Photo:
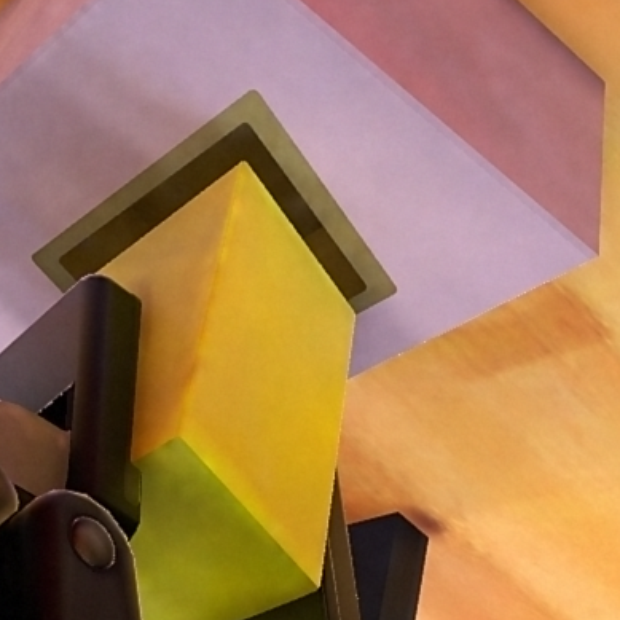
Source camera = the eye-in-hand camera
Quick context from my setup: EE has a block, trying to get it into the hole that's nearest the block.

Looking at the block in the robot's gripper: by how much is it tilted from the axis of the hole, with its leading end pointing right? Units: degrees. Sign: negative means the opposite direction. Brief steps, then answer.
Leading end at (204, 306)
30 mm back along its center line: (156, 501)
If it were straight, that would be at (144, 506)
The difference has a component of 10.3 px right
At about 8.77 px/mm, that's 10.3 / 8.77 = 1.2 mm
Its tail end leans asin(1.2 / 30) = 2° that way, so its leading end points left
So: -2

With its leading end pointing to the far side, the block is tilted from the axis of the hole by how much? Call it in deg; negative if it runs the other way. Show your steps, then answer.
Leading end at (204, 306)
30 mm back along its center line: (156, 501)
If it were straight, that would be at (144, 506)
The difference has a component of 7.1 px to the near side
At about 4.33 px/mm, that's 7.1 / 4.33 = 1.6 mm
Its tail end leans asin(1.6 / 30) = 3° that way, so its leading end points to the far side
So: 3

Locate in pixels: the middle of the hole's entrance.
(208, 273)

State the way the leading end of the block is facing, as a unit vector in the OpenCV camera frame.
[0.15, -0.70, 0.70]

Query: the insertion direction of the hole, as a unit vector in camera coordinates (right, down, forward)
[0.20, -0.72, 0.66]

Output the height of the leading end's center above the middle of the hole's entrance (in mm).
5.0 mm

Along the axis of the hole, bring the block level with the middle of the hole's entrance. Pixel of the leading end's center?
(212, 277)
